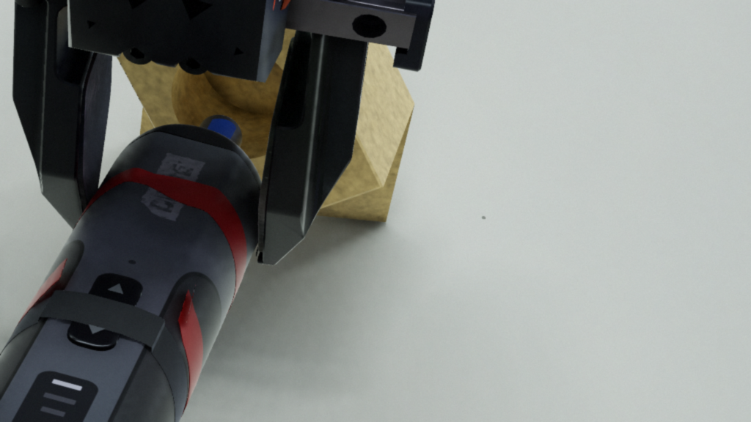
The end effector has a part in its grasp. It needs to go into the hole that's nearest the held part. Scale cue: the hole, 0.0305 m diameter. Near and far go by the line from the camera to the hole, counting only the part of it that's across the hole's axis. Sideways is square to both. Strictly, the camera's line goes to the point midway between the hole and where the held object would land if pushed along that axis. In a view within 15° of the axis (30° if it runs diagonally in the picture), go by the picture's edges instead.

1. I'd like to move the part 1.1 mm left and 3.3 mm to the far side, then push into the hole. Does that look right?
Yes. It's already straight, so go ahead.

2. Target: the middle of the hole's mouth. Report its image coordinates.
(233, 101)

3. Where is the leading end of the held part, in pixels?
(220, 135)

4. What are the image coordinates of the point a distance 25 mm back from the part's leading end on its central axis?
(195, 183)

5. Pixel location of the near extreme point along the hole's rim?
(262, 51)

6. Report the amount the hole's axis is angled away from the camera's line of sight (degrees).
28

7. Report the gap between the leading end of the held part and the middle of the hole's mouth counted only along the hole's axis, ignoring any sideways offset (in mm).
23.5

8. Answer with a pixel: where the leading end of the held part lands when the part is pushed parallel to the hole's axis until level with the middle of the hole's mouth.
(243, 93)

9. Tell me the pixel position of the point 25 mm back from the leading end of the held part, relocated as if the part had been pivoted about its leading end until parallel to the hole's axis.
(193, 183)

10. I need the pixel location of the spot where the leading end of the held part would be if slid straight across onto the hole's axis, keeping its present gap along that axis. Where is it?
(210, 143)
